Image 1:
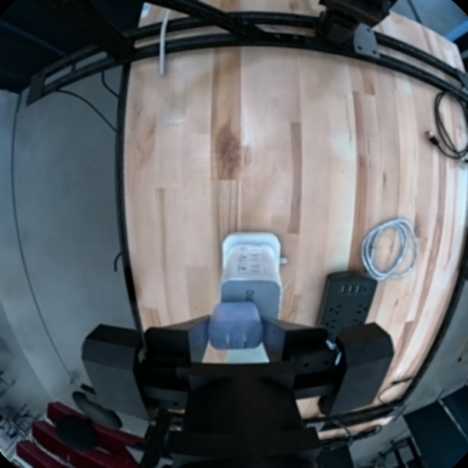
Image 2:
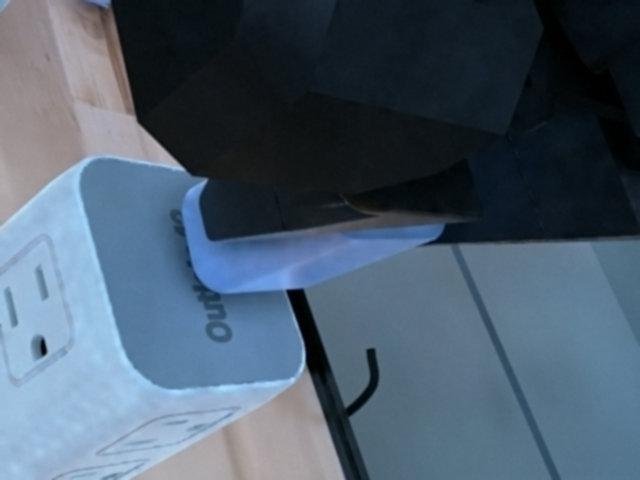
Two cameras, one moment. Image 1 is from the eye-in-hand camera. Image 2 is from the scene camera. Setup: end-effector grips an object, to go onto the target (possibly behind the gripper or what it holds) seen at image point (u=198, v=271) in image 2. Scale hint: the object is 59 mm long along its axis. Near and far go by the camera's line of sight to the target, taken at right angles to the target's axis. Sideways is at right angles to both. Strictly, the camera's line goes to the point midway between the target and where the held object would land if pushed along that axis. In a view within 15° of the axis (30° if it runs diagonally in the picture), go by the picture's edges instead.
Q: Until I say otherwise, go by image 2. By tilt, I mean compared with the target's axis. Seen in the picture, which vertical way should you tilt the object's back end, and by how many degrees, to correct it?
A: Up, 7°
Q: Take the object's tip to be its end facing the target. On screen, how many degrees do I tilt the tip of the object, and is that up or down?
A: 7°, down
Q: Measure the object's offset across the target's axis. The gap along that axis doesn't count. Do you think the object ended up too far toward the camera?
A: No
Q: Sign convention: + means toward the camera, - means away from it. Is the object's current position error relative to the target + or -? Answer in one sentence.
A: The error is -.
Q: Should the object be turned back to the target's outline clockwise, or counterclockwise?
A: clockwise
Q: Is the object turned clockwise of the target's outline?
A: No.
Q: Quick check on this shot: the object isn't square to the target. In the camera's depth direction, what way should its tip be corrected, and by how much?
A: Toward the camera, 10°
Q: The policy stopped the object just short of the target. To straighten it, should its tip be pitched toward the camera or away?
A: Its tip should be pitched toward the camera.
